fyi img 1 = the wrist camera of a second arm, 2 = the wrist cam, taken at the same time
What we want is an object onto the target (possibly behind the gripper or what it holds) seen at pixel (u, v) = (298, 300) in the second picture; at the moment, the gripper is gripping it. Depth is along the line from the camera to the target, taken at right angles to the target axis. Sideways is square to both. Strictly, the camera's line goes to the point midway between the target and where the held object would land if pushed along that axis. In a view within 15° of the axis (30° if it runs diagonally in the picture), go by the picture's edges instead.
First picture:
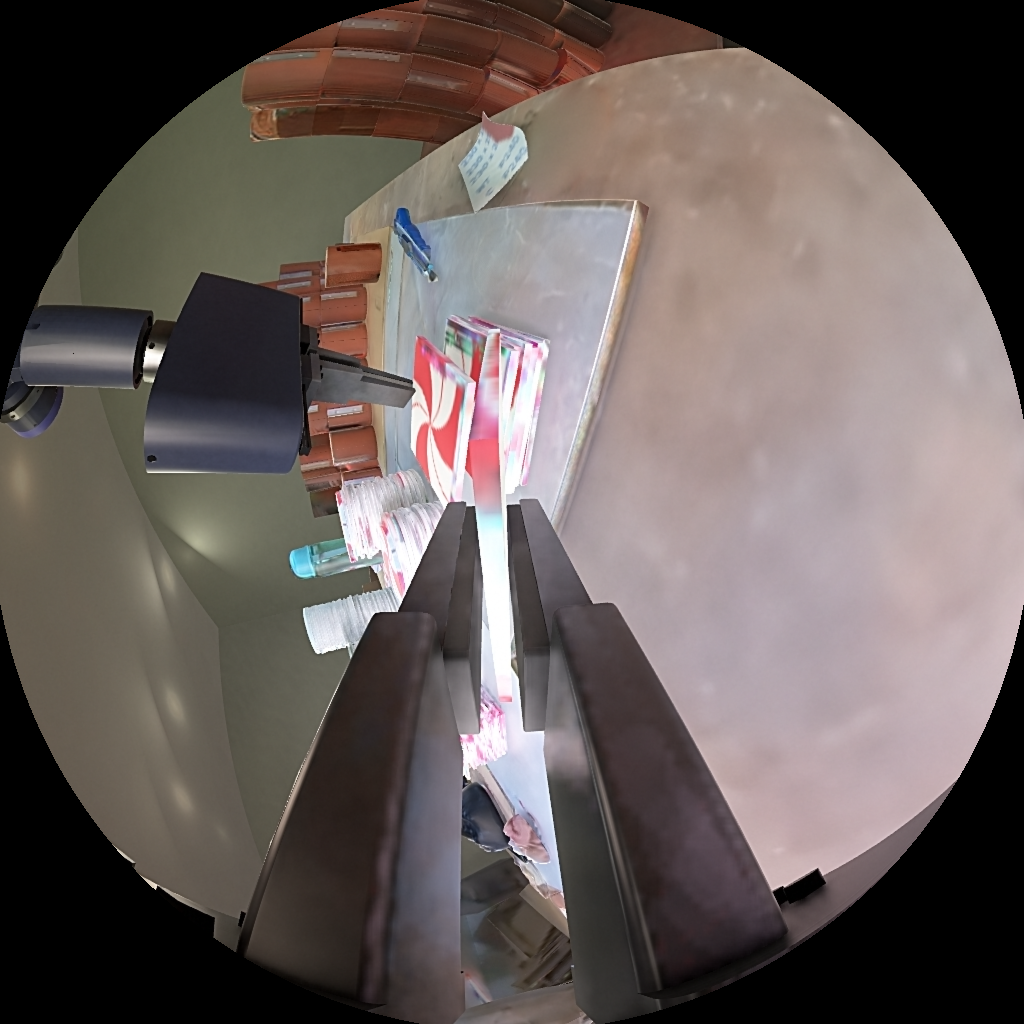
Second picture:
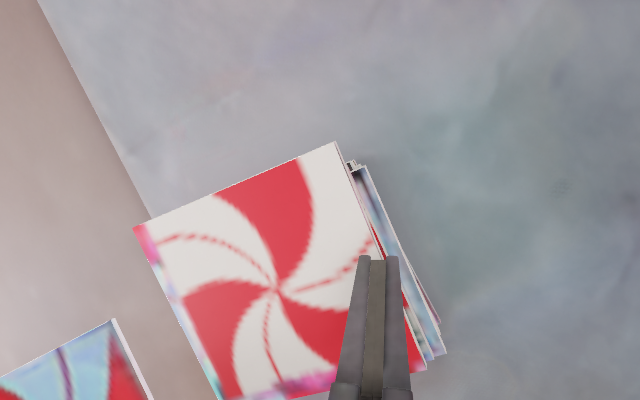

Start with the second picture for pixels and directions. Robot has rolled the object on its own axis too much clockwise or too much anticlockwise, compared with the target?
clockwise
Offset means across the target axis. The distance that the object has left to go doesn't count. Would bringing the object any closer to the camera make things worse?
Yes
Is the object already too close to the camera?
Yes
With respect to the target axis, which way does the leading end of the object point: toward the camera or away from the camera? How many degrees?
0 degrees
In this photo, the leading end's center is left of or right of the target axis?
left
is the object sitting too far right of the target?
no
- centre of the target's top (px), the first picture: (464, 401)
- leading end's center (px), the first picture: (437, 422)
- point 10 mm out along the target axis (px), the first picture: (451, 402)
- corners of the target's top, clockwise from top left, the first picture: (446, 317), (512, 350), (488, 500), (436, 433)
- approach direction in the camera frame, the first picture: [0.86, -0.21, 0.47]
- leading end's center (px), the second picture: (275, 290)
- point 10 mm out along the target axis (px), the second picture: (292, 311)
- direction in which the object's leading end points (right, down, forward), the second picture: [0.20, -0.22, 0.96]
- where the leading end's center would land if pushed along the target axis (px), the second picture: (287, 273)
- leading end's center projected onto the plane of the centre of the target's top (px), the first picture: (462, 419)
